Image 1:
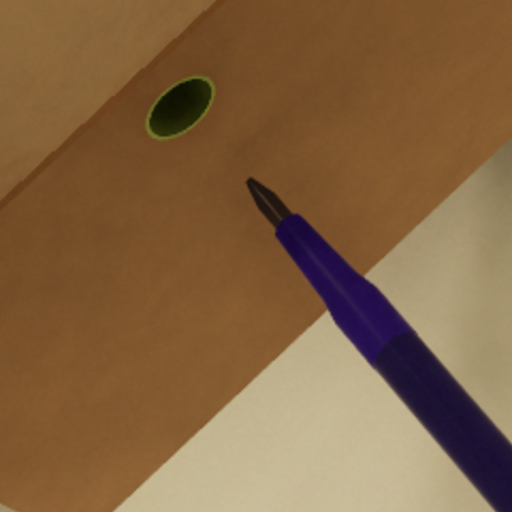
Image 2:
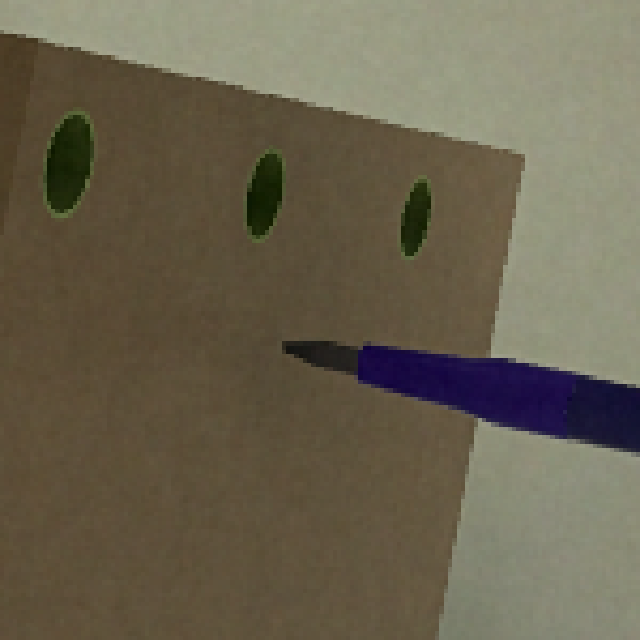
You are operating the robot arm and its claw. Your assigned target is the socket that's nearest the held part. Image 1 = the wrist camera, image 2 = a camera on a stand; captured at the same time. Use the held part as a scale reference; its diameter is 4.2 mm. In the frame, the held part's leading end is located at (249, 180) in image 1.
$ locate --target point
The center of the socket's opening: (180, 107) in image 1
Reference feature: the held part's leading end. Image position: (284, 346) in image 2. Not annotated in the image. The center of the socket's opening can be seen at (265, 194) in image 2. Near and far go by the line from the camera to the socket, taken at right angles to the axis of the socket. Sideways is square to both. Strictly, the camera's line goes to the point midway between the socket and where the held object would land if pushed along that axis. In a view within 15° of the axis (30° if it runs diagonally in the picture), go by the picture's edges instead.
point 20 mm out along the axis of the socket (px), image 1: (331, 286)
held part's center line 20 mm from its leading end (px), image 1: (400, 356)
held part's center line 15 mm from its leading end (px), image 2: (507, 393)
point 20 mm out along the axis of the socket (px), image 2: (559, 254)
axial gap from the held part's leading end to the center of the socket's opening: 0.0033 m
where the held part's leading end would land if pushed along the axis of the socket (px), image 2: (237, 335)
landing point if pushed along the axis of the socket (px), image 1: (226, 153)
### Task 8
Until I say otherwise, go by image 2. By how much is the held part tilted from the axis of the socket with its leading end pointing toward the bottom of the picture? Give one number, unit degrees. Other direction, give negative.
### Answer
1
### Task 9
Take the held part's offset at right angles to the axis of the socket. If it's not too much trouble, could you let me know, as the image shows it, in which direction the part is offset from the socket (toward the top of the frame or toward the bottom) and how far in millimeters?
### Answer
Toward the bottom of the frame, 9.3 mm
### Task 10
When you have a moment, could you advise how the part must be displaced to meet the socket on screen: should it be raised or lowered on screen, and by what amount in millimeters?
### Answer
Raised, 9.3 mm
